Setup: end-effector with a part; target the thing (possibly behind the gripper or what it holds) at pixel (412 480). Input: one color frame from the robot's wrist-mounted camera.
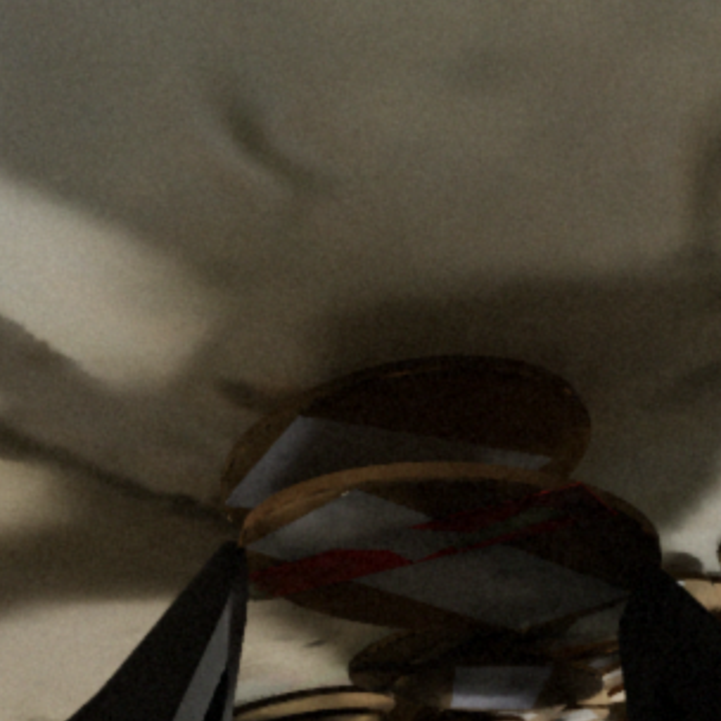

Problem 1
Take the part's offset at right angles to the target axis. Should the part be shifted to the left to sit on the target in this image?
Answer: Yes
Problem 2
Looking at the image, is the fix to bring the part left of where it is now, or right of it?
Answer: The fix is to bring it left.
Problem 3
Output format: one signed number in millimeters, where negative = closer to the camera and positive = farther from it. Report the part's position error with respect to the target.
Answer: -4
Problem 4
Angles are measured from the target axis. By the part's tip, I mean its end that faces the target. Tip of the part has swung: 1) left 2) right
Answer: 2
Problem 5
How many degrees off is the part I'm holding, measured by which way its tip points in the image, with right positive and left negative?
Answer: 13°
